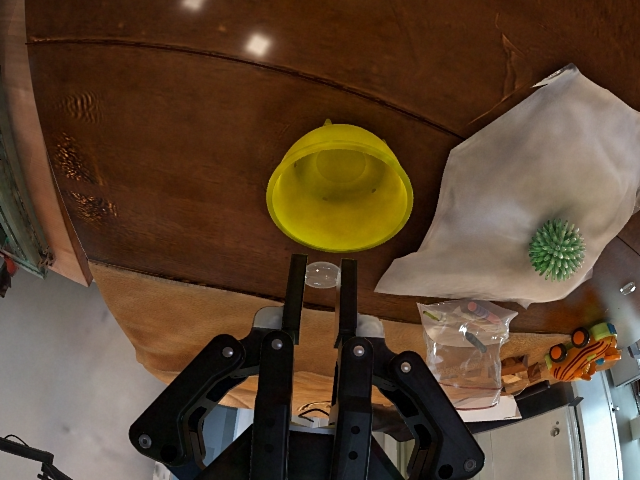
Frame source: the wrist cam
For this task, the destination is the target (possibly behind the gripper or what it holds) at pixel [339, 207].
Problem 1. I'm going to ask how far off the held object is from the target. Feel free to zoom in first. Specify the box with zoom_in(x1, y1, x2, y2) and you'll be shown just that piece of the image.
zoom_in(170, 110, 490, 430)
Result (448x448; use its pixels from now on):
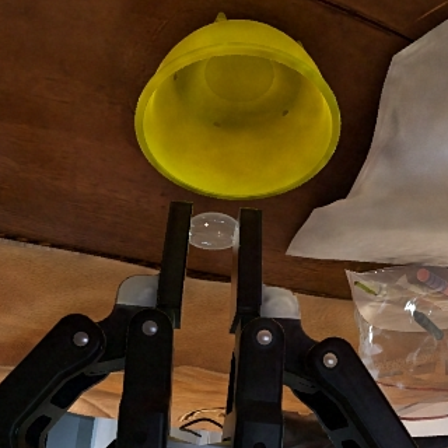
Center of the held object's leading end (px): (213,217)
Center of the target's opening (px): (237,136)
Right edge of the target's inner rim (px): (331,141)
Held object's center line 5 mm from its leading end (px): (213,230)
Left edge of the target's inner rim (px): (143,133)
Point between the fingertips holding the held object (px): (214,220)
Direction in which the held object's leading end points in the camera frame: [0.04, -0.83, 0.56]
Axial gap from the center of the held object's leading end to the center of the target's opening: 3.9 mm
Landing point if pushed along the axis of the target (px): (214,208)
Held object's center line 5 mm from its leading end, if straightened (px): (212,229)
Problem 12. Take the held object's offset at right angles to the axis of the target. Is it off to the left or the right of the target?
left
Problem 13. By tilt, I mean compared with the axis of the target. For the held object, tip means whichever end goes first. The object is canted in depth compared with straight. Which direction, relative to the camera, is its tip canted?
Toward the camera
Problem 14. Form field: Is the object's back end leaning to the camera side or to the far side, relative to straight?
The back end leans 8° to the far side.
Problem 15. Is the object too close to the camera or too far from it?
Too far
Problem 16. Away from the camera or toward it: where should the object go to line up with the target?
Toward it
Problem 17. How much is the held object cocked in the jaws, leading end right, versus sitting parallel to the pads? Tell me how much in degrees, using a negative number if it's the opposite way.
-2
